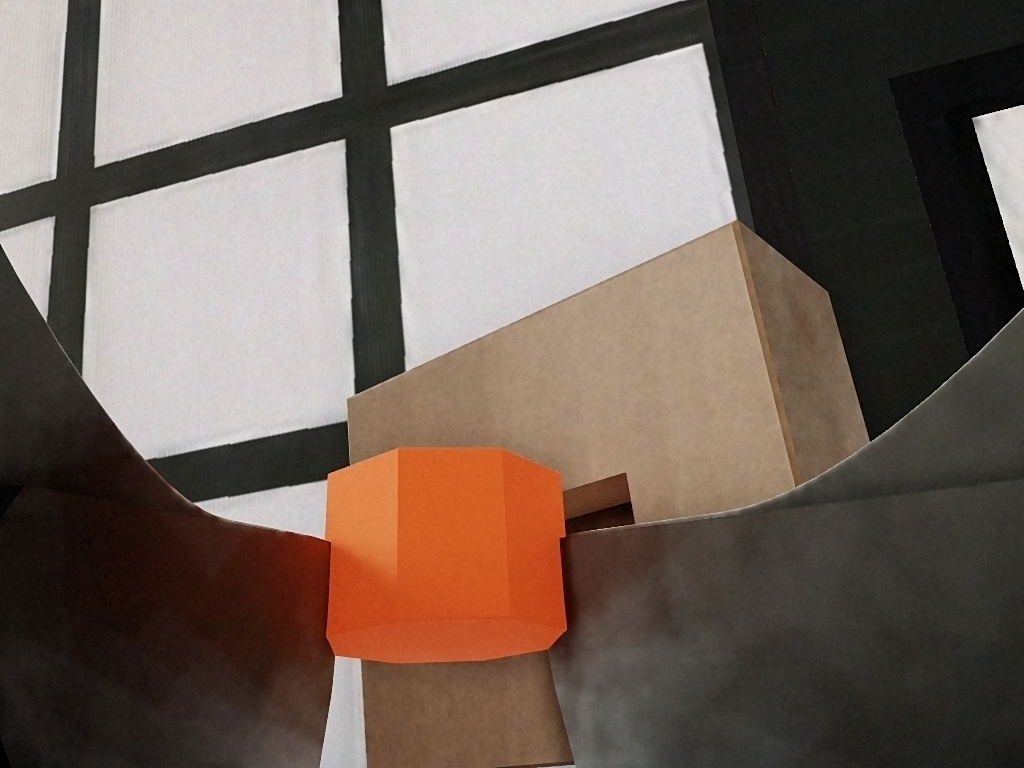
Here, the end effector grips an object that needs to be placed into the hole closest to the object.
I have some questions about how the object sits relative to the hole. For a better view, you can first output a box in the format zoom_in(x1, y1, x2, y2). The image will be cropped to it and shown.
zoom_in(240, 268, 740, 768)
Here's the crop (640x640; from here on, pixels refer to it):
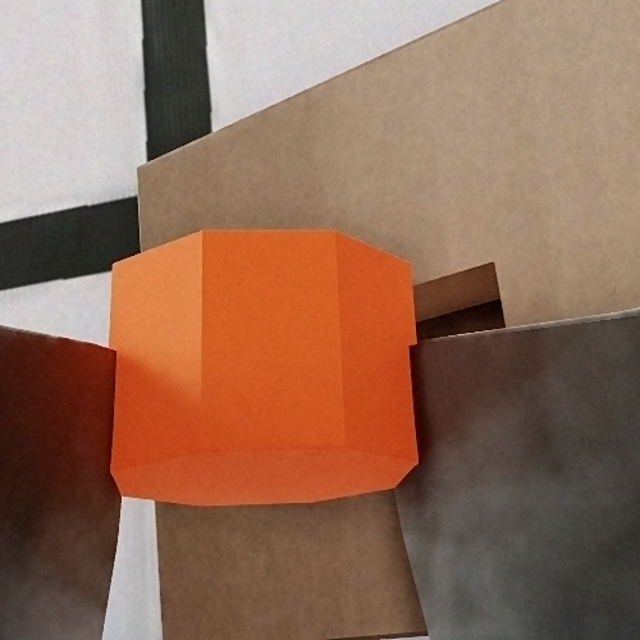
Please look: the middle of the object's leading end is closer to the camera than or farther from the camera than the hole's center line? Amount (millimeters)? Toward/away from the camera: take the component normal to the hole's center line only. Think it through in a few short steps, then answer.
Leading end at [352, 400], hole at [400, 380]
Gap along the axis ≈ 10.5 mm
Pushed straight in, it lands at [409, 403]
Its miss has a component of 10.6 px closer to the camera
Scale that way ≈ 6.92 px/mm
Offset = 10.6 / 6.92 = 1.5 mm
Answer: 1.5 mm closer
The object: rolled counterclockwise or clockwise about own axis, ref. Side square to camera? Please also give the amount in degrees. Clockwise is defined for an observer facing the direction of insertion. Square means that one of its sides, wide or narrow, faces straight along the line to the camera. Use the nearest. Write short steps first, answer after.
Across its leading end, its midline runs from [347, 312] to [357, 494]
Square to the camera, that would run from [374, 311] to [330, 493]
So it's rolled about 21° counterclockwise
Answer: 21° counterclockwise
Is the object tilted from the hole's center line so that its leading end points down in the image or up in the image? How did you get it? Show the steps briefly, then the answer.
Leading end at [352, 400]
20 mm back along its center line: [224, 368]
If it were straight, that would be at [220, 393]
The difference has a component of 25.3 px up in the image
At about 10.71 px/mm, that's 25.3 / 10.71 = 2.4 mm
Its rear end leans asin(2.4 / 20) = 7° that way, so its leading end points down in the image
Answer: Down
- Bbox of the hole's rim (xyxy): [294, 261, 527, 491]
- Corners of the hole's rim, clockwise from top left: [294, 321], [494, 261], [527, 451], [312, 491]
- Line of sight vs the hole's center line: 37°
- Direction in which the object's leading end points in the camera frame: [0.61, 0.32, 0.72]
